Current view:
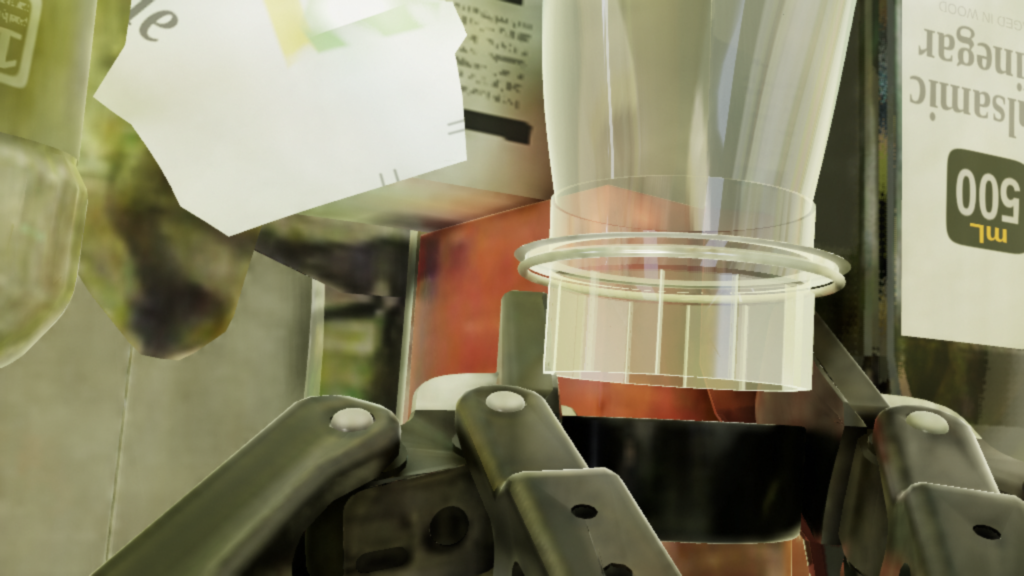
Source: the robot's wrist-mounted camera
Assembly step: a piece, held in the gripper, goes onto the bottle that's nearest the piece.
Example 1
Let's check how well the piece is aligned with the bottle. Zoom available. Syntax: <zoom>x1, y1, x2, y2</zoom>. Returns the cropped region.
<zoom>410, 66, 920, 576</zoom>
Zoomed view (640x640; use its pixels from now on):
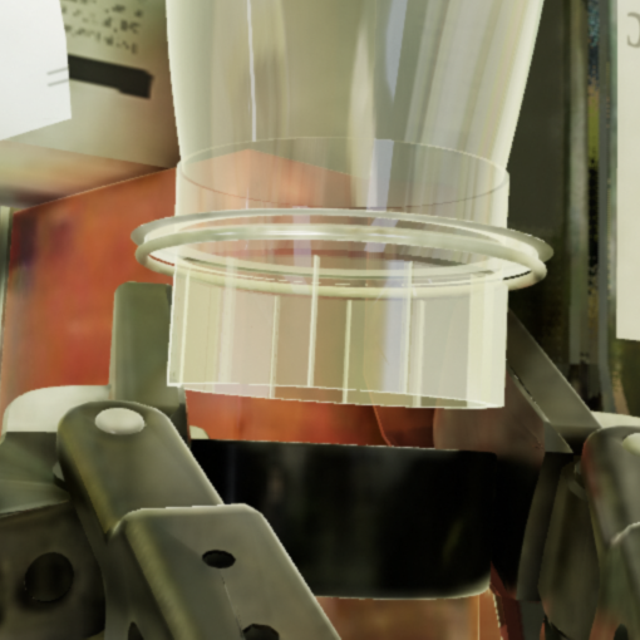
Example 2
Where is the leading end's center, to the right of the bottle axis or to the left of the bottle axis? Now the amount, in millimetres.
Left, 0.5 mm
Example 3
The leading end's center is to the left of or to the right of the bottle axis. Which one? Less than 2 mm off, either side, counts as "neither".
neither
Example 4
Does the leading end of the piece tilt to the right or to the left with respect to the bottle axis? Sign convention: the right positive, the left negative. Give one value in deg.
-1
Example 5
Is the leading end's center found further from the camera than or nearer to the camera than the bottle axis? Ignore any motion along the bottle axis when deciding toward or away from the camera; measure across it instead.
Further
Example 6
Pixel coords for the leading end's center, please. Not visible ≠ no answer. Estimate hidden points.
(321, 444)
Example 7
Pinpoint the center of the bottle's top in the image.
(328, 396)
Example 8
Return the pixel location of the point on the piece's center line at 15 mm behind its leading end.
(317, 571)
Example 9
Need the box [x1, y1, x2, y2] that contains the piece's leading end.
[154, 436, 496, 452]
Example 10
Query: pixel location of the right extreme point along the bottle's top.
(499, 407)
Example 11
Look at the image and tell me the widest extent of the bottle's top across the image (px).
334 px
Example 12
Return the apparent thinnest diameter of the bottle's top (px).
16 px
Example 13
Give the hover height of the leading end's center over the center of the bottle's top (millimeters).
4.9 mm
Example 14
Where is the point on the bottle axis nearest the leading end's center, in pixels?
(326, 443)
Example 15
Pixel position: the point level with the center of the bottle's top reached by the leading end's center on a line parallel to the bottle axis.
(323, 404)
